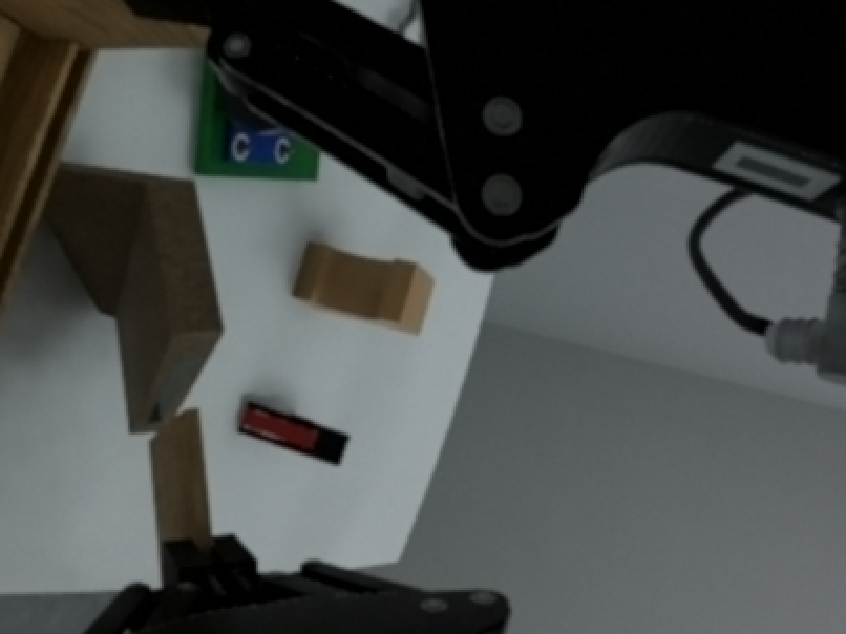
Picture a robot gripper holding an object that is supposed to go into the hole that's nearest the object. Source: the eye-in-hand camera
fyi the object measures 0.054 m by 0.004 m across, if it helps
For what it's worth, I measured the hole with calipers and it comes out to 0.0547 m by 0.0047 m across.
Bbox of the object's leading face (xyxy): [148, 407, 199, 440]
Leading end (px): (170, 425)
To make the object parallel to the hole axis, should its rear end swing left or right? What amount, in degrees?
Right, 2 degrees
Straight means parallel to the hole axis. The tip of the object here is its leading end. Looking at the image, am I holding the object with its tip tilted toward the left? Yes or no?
No
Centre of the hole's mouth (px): (167, 396)
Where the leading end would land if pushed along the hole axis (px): (166, 396)
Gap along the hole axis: 8.9 mm
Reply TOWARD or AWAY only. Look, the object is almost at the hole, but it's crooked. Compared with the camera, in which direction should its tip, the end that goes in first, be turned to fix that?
AWAY
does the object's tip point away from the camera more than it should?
no
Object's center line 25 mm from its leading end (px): (179, 513)
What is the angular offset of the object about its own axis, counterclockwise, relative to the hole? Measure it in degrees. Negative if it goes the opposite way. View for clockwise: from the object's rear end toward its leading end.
-1
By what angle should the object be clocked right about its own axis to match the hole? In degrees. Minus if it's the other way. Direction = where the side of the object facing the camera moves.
-1
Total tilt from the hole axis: 7 degrees
